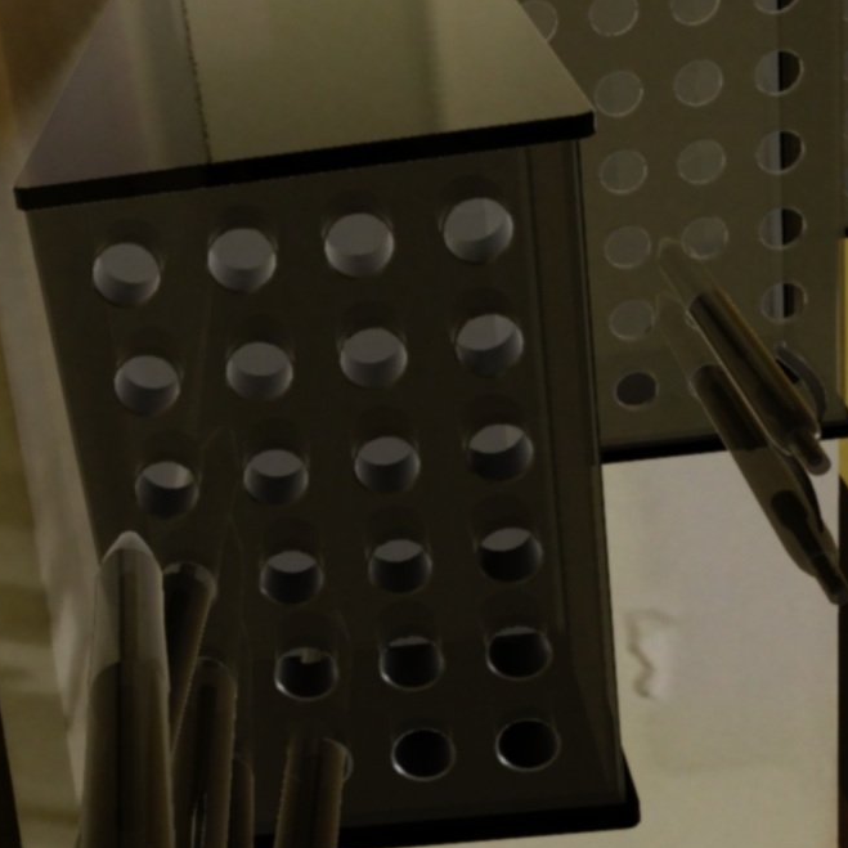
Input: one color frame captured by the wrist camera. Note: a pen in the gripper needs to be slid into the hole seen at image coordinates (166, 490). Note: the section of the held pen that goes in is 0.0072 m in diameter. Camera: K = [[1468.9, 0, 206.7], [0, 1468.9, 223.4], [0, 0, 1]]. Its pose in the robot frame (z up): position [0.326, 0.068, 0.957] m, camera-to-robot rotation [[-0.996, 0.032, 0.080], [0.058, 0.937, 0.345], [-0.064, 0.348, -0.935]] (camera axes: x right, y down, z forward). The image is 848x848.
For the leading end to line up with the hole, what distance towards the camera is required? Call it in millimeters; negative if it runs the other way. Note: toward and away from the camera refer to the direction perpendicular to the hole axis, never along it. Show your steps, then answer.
Leading end at [129, 539], hole at [166, 490]
Gap along the axis ≈ 8.1 mm
Pushed straight in, it lands at [134, 514]
Its miss has a component of 29.3 px farther from the camera
Scale that way ≈ 4.96 px/mm
Offset = 29.3 / 4.96 = 5.9 mm
Answer: 5.9
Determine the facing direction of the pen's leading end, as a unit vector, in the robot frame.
[0.12, 0.18, -0.98]
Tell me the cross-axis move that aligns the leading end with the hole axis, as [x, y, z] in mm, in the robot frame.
[-5.9, -4.7, 0.0]
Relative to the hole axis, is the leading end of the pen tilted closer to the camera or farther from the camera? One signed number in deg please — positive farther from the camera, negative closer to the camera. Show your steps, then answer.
Leading end at [129, 539]
50 mm back along its center line: [128, 679]
If it were straight, that would be at [88, 738]
The difference has a component of 59.6 px closer to the camera
At about 5.93 px/mm, that's 59.6 / 5.93 = 10.1 mm
Its rear end leans asin(10.1 / 50) = 12° that way, so its leading end points farther from the camera
Answer: 12
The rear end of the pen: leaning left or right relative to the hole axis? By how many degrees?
Right, 4°
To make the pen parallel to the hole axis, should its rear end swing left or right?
Left
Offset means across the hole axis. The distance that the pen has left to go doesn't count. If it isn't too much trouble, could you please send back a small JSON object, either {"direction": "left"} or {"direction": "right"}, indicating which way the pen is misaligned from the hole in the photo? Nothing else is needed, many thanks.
{"direction": "left"}
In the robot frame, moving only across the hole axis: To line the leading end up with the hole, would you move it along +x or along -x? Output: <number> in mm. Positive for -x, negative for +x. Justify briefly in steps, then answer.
Move right ≈ 4.7 mm, along [-0.97, 0.23, 0.00]
Move farther from the camera ≈ -5.9 mm, along [0.23, 0.97, 0.00]
x: 4.7 × -0.97 + -5.9 × 0.23 = -5.9 mm
Answer: 5.9
